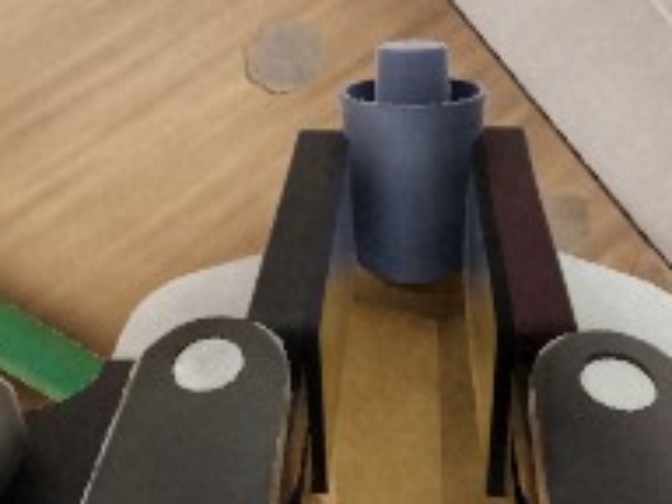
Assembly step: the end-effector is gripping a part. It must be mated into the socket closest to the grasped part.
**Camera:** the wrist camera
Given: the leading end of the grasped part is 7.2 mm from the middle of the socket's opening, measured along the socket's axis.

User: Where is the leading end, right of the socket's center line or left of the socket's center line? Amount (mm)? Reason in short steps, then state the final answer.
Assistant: Leading end at (413, 258), socket at (440, 256)
Gap along the axis ≈ 7.2 mm
Pushed straight in, it lands at (414, 307)
Its miss has a component of 26.8 px left
Scale that way ≈ 7.02 px/mm
Offset = 26.8 / 7.02 = 3.8 mm
Answer: left, 3.8 mm

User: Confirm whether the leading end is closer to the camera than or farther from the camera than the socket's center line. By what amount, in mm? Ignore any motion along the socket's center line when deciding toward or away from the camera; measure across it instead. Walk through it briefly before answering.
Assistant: Leading end at (413, 258), socket at (440, 256)
Gap along the axis ≈ 7.2 mm
Pushed straight in, it lands at (414, 307)
Its miss has a component of 50.5 px closer to the camera
Scale that way ≈ 3.31 px/mm
Offset = 50.5 / 3.31 = 15.3 mm
Answer: closer, 15.3 mm

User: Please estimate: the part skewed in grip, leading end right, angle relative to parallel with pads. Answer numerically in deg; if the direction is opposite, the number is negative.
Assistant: 1

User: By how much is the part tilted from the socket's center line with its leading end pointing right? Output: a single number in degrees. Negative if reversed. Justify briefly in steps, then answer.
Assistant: Leading end at (413, 258)
20 mm back along its center line: (412, 110)
If it were straight, that would be at (407, 111)
The difference has a component of 4.3 px right
At about 8.04 px/mm, that's 4.3 / 8.04 = 0.5 mm
Its back end leans asin(0.5 / 20) = 1° that way, so its leading end points left
Answer: -1
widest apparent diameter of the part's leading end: 115 px
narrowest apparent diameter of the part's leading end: 48 px
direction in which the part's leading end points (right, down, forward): [0.03, 0.97, 0.24]
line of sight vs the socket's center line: 64°
